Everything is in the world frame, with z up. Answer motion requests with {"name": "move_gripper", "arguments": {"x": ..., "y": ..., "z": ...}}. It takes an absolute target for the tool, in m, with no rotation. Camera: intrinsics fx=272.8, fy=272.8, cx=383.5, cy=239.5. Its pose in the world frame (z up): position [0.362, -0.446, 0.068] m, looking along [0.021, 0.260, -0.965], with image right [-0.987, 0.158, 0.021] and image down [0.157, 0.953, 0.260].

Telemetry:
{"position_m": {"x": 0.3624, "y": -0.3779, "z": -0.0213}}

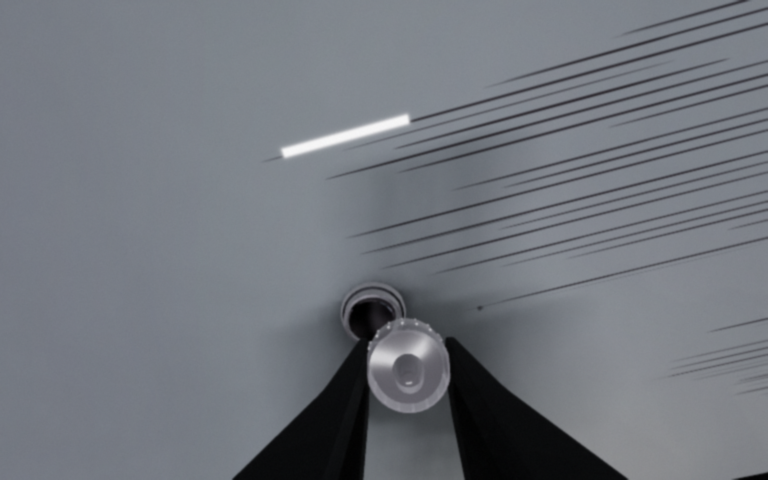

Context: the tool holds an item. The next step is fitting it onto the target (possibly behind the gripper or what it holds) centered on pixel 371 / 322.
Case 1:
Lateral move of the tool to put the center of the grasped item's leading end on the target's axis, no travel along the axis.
{"name": "move_gripper", "arguments": {"x": 0.3750, "y": -0.3871, "z": -0.0213}}
